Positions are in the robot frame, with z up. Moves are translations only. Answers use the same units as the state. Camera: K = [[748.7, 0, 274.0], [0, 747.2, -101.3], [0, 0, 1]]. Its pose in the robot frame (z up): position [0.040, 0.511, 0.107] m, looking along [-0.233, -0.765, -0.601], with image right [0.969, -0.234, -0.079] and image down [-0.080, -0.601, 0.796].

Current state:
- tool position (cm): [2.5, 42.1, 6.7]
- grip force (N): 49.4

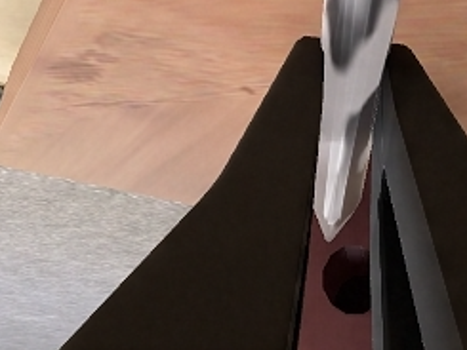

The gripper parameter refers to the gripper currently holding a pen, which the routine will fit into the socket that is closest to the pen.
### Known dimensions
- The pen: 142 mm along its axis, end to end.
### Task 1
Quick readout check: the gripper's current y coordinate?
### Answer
42.1

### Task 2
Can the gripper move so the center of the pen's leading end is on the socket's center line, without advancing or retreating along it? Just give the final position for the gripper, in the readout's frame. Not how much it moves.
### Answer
[2.9, 42.1, 7.2]
